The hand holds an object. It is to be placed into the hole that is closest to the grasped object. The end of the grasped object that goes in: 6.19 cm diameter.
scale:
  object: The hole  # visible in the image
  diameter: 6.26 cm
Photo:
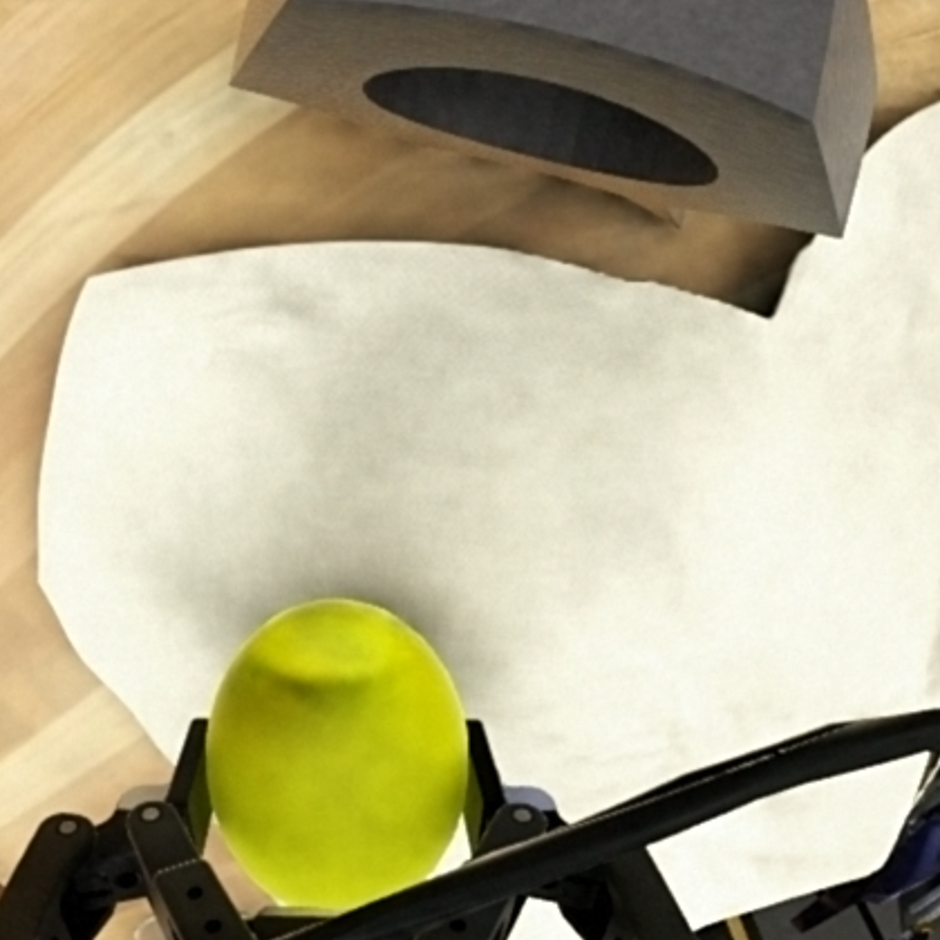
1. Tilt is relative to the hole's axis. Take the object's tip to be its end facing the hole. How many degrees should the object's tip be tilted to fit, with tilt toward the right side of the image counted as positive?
9°
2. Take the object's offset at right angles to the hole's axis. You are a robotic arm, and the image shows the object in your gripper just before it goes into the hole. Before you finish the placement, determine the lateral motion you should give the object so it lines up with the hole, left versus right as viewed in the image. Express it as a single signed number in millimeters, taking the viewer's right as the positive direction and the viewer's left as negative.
+18 mm
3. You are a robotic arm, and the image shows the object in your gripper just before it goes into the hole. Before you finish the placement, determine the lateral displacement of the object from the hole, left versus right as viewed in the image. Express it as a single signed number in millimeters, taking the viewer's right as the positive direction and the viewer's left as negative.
-18 mm
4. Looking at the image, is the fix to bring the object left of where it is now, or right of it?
The fix is to bring it right.
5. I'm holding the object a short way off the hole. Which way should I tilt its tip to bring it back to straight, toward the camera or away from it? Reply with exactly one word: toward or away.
away
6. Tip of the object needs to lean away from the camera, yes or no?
Yes
